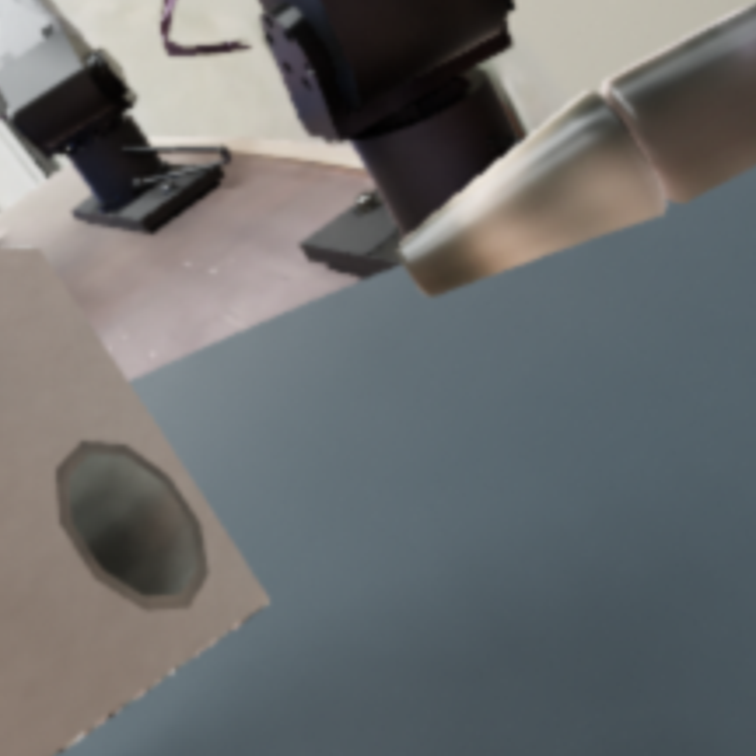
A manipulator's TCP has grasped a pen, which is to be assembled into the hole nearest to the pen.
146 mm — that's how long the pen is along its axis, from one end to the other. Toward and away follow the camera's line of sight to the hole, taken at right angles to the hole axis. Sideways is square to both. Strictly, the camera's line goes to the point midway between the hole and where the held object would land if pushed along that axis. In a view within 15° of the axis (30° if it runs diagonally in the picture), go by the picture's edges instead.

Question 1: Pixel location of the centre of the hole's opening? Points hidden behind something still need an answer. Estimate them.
(135, 523)

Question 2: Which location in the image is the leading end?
(411, 273)

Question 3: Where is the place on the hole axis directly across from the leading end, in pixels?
(427, 309)

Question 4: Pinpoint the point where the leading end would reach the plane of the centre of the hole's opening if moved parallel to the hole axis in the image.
(128, 488)

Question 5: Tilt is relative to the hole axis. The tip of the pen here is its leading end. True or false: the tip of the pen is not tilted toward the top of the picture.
False

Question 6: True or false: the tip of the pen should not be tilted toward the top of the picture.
True

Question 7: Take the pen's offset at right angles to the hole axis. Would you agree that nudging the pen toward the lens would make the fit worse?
No

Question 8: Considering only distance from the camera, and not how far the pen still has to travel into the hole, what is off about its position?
It is too far from the camera

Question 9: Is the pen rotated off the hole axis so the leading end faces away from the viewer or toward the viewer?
Toward

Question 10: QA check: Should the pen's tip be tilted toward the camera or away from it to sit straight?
The tip should be tilted 9° away from the camera.
